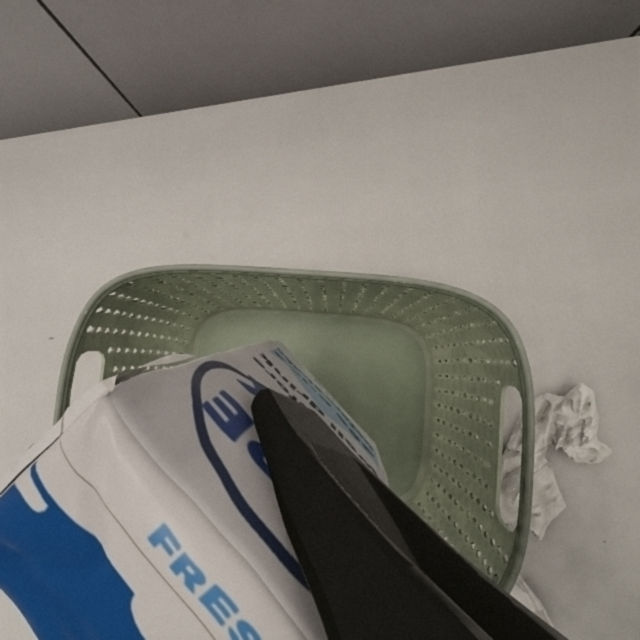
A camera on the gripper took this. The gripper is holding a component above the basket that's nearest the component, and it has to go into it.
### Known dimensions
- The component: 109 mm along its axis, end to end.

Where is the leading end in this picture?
[298, 418]

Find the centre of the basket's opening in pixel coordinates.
[282, 441]

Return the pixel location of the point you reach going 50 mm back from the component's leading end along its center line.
[270, 466]

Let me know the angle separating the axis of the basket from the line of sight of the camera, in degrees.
18°

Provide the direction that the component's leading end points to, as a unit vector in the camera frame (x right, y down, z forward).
[0.10, -0.01, 0.99]

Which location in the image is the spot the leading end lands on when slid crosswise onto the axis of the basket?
[281, 442]

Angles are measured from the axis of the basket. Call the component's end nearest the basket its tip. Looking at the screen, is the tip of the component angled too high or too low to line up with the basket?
Too high

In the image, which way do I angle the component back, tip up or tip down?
Tip down

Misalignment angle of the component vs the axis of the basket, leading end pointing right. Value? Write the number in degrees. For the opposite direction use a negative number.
+1

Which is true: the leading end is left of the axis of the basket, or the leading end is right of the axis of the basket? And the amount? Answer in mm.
Right, 7.5 mm

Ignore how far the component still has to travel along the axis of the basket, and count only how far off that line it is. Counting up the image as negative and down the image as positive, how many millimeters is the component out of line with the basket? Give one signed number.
-10.6 mm

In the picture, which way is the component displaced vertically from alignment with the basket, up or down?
Up

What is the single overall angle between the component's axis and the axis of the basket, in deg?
4°
